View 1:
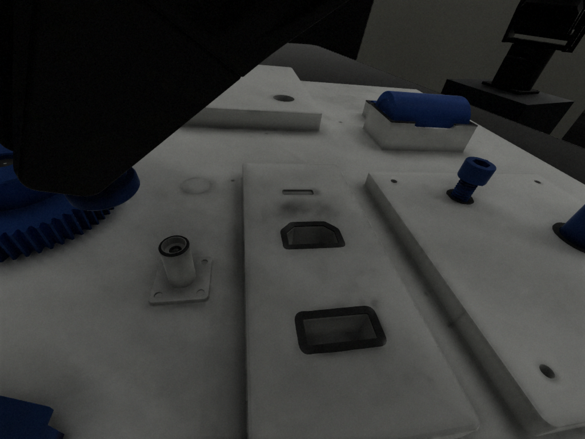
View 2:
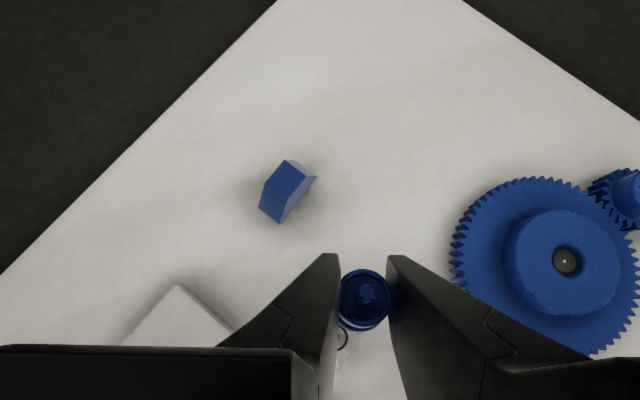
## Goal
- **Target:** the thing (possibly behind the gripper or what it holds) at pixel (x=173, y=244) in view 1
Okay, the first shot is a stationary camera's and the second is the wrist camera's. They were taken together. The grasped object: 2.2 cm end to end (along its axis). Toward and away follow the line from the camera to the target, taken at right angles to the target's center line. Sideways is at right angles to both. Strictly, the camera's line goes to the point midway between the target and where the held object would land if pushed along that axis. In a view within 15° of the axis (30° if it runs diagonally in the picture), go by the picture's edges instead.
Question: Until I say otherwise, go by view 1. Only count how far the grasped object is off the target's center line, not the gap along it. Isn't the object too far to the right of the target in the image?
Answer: No
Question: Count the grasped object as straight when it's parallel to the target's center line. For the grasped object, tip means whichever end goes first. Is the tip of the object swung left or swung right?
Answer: It's swung right.
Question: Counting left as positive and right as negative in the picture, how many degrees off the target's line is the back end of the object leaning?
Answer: 5.4°
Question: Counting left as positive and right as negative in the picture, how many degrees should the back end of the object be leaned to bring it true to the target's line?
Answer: -5.4°
